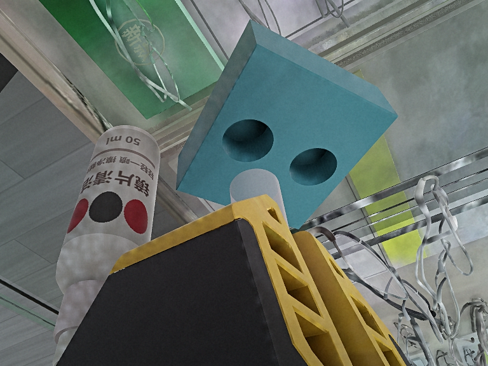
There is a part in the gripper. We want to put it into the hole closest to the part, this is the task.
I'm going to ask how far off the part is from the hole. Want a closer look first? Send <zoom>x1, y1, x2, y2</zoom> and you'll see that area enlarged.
<zoom>170, 50, 340, 220</zoom>
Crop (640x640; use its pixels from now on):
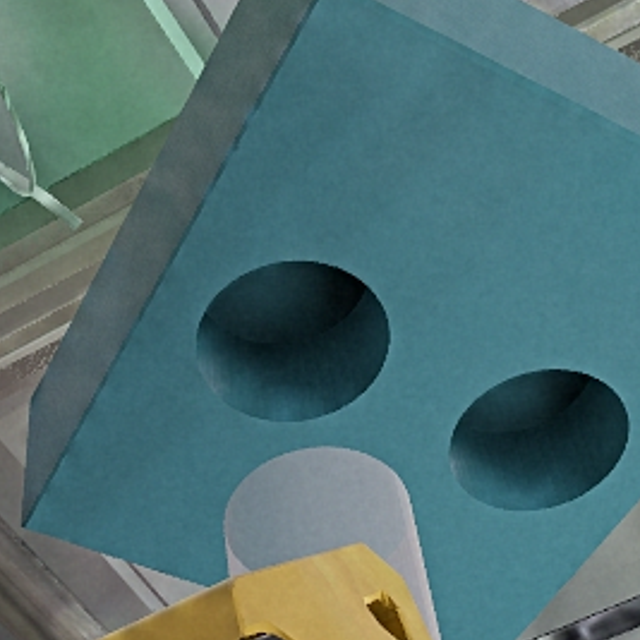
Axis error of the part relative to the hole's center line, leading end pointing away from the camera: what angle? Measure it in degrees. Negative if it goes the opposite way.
0
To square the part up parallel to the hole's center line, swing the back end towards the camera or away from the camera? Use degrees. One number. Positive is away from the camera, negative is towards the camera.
0
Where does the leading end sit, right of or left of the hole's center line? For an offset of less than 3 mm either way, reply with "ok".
ok
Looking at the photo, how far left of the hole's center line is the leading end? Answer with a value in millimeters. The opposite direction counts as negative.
0.2
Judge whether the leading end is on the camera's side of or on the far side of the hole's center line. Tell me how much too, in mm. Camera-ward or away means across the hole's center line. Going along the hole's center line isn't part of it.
camera's side, 4.4 mm
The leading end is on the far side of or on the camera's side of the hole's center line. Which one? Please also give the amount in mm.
camera's side, 4.4 mm
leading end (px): [317, 520]
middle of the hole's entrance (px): [293, 344]
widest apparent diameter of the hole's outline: 195 px
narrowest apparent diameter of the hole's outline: 159 px
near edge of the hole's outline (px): [280, 262]
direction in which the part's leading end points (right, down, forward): [-0.09, -0.65, 0.75]
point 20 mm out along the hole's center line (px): [311, 465]
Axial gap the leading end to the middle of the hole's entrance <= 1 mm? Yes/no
no
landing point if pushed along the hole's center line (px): [285, 310]
